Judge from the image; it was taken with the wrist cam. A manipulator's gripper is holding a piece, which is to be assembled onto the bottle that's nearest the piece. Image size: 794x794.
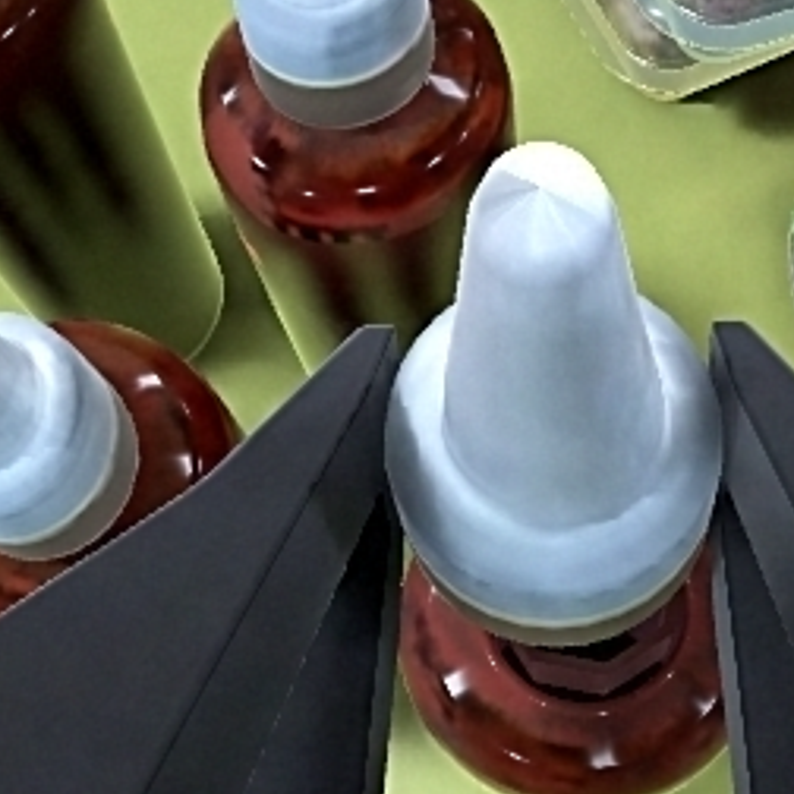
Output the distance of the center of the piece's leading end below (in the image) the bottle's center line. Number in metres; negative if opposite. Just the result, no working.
-0.0014

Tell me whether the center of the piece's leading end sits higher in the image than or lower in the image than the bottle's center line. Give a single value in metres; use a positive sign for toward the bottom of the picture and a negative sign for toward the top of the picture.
-0.0014

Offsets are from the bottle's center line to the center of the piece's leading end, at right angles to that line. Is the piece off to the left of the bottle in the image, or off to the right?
It's off to the left.

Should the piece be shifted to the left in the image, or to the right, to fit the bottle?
It should be shifted to the right.

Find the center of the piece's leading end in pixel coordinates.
(556, 498)

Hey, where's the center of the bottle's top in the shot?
(588, 576)

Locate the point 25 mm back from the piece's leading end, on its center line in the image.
(553, 408)

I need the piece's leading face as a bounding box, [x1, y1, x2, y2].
[405, 357, 709, 648]

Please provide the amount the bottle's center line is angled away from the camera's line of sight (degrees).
12

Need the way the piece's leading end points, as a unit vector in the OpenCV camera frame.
[0.00, 0.49, 0.87]

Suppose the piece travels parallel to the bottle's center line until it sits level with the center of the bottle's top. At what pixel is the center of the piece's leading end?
(558, 564)

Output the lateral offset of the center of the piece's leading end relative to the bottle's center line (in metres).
0.0036
